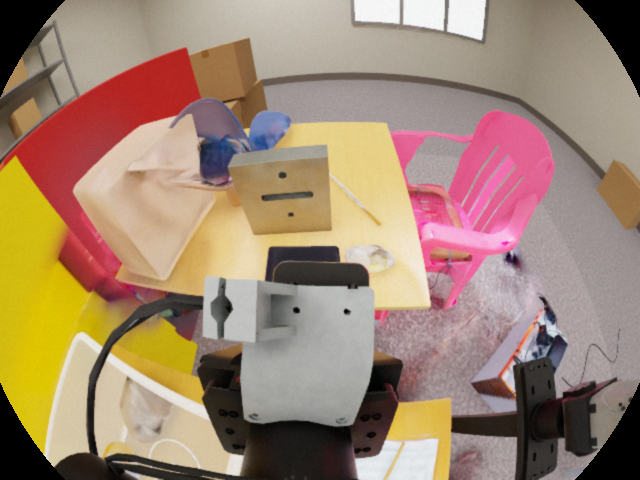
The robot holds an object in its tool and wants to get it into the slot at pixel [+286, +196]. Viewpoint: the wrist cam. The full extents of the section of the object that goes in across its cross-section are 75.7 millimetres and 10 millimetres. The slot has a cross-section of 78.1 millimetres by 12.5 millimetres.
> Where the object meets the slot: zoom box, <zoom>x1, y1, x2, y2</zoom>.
<zoom>230, 140, 380, 290</zoom>
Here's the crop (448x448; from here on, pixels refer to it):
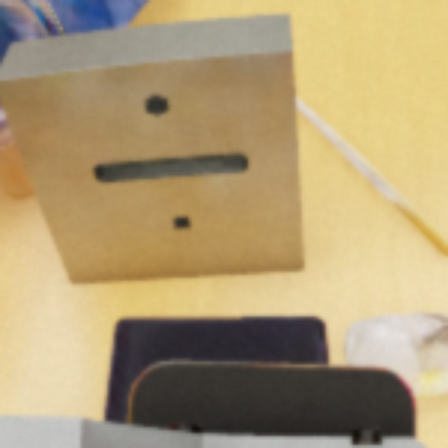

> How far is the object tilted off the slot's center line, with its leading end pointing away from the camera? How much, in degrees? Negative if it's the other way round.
0

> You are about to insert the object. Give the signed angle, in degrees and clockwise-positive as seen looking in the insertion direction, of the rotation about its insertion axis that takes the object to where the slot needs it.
-5°

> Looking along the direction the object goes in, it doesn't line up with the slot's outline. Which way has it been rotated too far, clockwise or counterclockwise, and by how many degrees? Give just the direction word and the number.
clockwise 5

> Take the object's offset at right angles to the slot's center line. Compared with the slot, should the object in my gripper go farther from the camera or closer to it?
It should go farther from the camera.

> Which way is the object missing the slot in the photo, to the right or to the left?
It's missing it to the right.

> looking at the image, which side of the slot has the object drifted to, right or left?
right

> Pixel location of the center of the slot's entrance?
(169,168)

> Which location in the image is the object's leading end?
(220,321)

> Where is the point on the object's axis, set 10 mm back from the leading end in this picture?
(219,343)

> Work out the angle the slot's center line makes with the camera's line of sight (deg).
41

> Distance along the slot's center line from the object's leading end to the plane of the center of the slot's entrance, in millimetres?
116 mm

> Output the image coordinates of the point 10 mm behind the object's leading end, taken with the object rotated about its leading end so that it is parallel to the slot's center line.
(219,343)

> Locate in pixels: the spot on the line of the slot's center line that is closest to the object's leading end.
(145,362)

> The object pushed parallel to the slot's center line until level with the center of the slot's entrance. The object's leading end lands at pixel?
(229,124)
